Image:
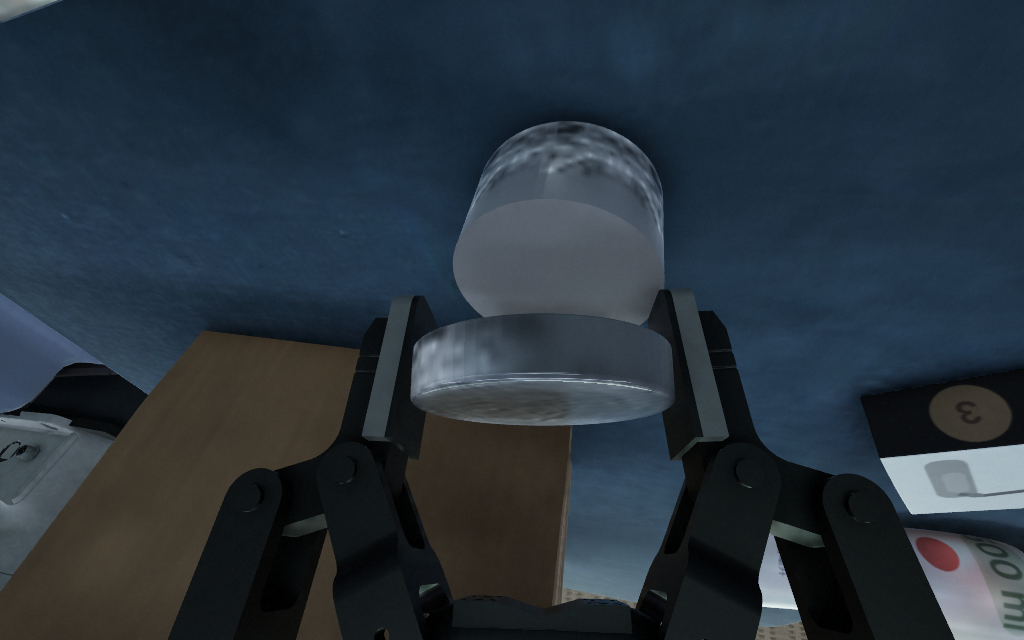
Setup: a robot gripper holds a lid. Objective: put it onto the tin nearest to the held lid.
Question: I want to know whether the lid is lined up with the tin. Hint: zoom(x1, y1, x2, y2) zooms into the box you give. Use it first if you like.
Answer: zoom(300, 120, 720, 540)
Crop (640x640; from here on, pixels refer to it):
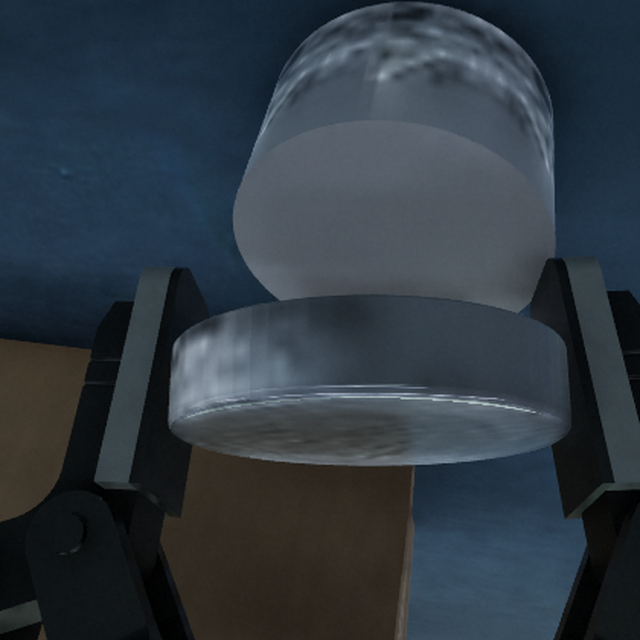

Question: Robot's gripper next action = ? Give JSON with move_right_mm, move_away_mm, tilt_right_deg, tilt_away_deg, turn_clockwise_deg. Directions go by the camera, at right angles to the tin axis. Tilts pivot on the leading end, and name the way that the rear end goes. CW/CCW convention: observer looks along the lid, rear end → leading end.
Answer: {"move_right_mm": 0.4, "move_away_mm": 0.1, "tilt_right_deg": -10, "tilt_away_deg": -16, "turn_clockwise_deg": 0}

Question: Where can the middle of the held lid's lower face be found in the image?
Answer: (365, 363)

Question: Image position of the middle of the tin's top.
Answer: (387, 251)

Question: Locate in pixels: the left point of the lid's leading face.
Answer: (176, 361)

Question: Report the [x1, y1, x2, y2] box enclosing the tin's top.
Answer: [235, 119, 556, 343]

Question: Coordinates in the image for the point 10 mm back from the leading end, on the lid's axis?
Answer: (366, 425)

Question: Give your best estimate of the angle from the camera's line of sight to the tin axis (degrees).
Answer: 48.3°

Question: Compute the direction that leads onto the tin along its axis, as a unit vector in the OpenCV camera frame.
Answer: [0.18, -0.79, 0.59]

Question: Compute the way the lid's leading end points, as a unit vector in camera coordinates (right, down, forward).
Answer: [0.01, -0.94, 0.35]

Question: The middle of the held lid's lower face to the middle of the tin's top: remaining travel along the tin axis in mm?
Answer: 24.7 mm

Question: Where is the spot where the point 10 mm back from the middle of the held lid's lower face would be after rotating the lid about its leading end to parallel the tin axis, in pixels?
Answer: (356, 418)

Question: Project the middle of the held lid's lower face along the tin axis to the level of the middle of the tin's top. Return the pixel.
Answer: (385, 250)

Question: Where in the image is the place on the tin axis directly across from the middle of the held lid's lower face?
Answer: (368, 364)

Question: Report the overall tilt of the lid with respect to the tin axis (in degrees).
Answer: 18.8°
